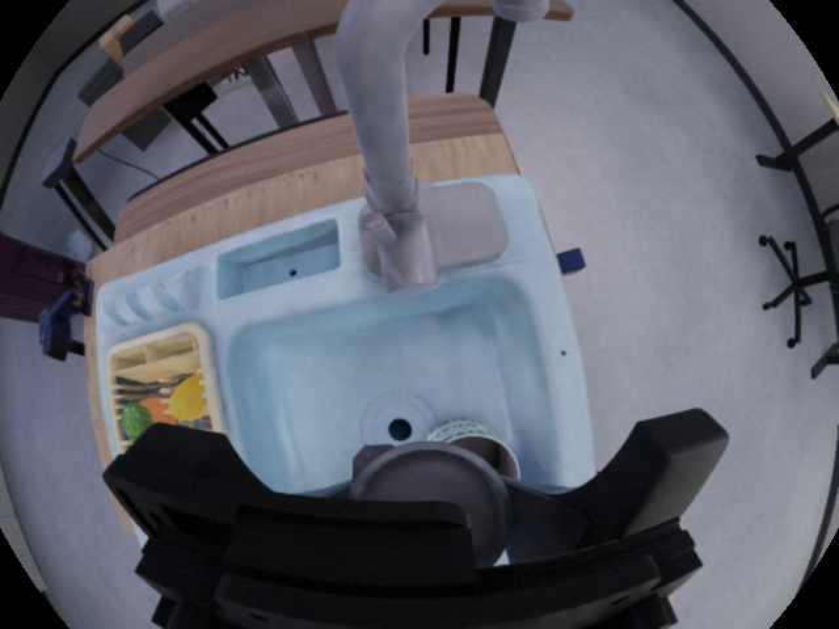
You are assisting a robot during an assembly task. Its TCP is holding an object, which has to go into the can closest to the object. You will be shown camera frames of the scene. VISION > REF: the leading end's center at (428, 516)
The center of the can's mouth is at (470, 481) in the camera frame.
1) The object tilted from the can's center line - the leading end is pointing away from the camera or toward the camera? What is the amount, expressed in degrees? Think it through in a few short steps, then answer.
If it were straight, the object would be seen about 28° from end-on
It's seen about 15° from end-on
Its back end leans 28 - 15 = 13° toward the camera, so its leading end points away from the camera
Answer: away, 13°

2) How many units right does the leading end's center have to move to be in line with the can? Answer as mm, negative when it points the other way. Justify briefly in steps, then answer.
Leading end at (428, 516), can at (470, 481)
Gap along the axis ≈ 65.4 mm
Pushed straight in, it lands at (426, 466)
Its miss has a component of 39.9 px left
Scale that way ≈ 1.67 px/mm
Offset = 39.9 / 1.67 = 23.9 mm
Answer: 23.9

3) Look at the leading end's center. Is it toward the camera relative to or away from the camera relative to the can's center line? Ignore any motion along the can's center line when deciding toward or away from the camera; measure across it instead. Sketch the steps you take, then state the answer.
Leading end at (428, 516), can at (470, 481)
Gap along the axis ≈ 65.4 mm
Pushed straight in, it lands at (426, 466)
Its miss has a component of 24.1 px toward the camera
Scale that way ≈ 1.49 px/mm
Offset = 24.1 / 1.49 = 16.2 mm
Answer: toward

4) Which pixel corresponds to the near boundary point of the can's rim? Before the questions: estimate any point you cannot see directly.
(461, 437)

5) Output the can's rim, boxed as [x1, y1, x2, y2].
[422, 436, 517, 522]

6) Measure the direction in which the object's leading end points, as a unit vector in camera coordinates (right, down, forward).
[0.02, 0.35, 0.94]

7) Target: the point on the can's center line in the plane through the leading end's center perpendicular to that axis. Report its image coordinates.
(491, 535)
